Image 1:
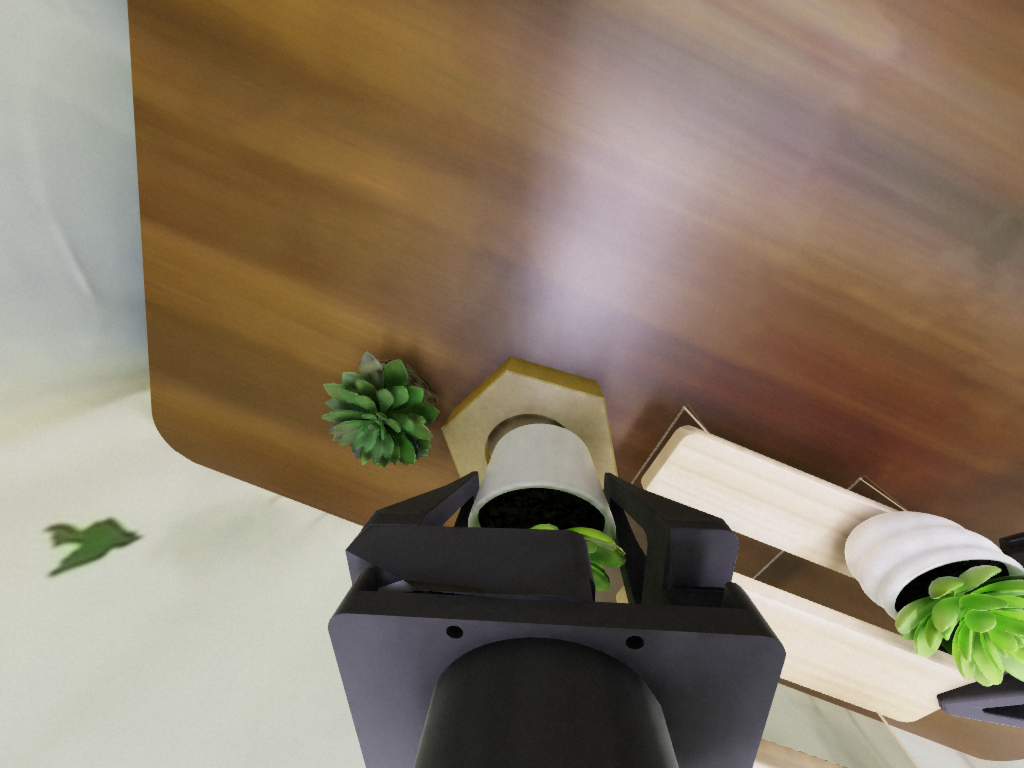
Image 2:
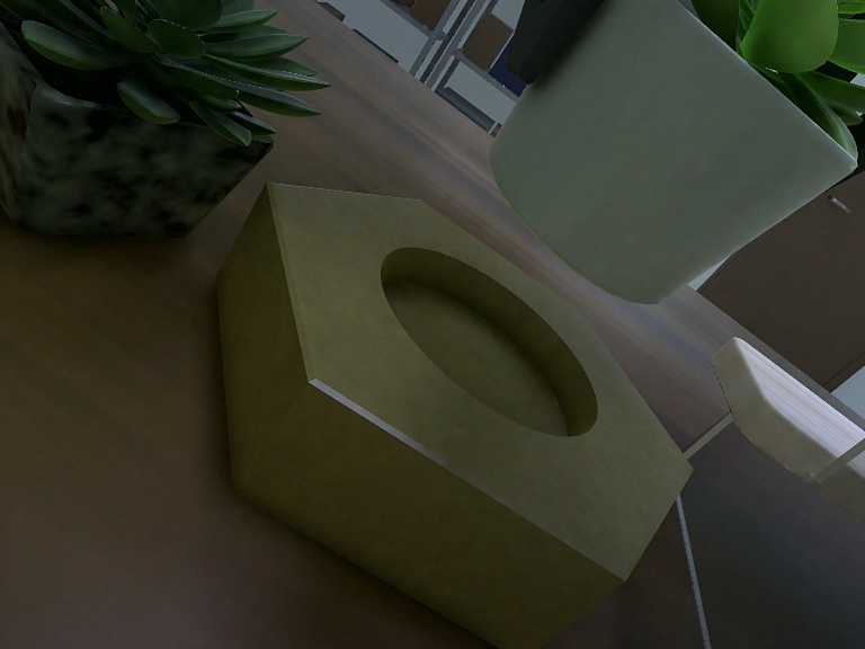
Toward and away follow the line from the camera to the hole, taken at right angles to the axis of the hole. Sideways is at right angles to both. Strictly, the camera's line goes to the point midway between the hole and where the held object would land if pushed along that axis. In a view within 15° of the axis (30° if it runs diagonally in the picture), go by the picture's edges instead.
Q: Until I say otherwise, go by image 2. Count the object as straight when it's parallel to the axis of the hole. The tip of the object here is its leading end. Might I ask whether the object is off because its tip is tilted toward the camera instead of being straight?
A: No

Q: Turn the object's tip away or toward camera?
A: toward

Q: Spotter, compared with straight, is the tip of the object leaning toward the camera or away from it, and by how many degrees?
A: Away from the camera, 6.4°

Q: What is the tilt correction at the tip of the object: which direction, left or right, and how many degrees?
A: Right, 4.0°

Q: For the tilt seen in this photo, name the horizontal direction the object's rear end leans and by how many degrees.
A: Right, 4.0°

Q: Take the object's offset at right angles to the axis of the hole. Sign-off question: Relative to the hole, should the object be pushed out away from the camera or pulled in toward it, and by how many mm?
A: In toward the camera, 19 mm

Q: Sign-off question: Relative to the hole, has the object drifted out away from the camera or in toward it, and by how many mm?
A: Out away from the camera, 19 mm

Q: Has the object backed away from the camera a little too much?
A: Yes
